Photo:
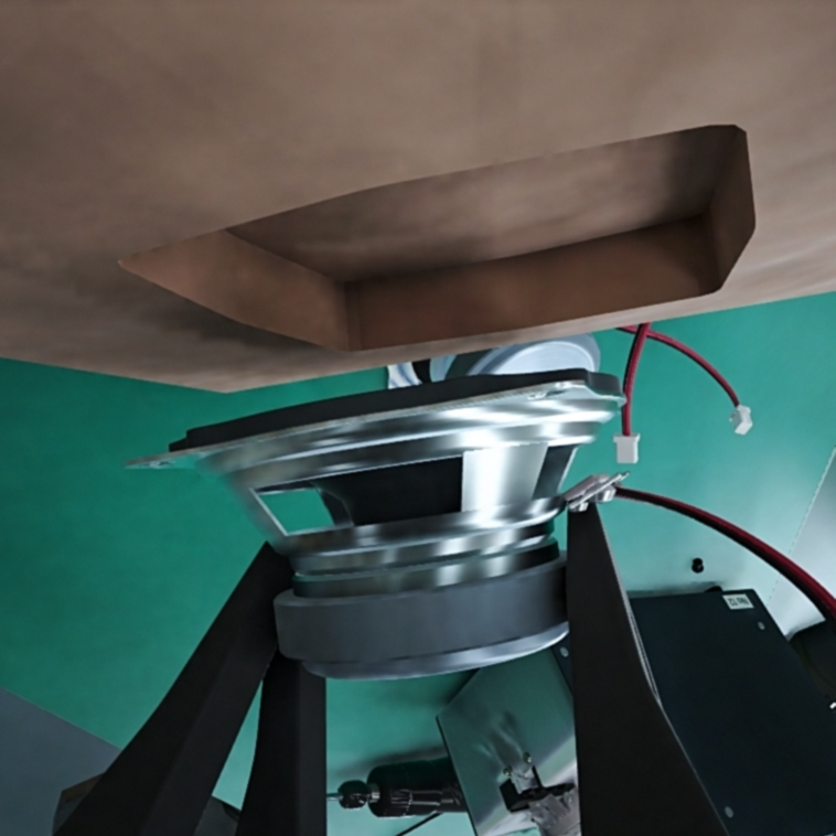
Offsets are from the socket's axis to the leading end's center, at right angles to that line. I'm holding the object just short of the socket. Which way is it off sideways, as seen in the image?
Left.

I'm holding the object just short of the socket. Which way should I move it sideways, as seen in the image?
Right.

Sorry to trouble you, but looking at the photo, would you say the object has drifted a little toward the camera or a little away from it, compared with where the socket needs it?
away

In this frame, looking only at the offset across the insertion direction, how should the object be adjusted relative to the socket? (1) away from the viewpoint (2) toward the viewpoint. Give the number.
2

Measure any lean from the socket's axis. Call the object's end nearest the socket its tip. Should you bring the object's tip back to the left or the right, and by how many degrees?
The right, 3°

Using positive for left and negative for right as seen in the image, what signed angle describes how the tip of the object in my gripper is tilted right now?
3°
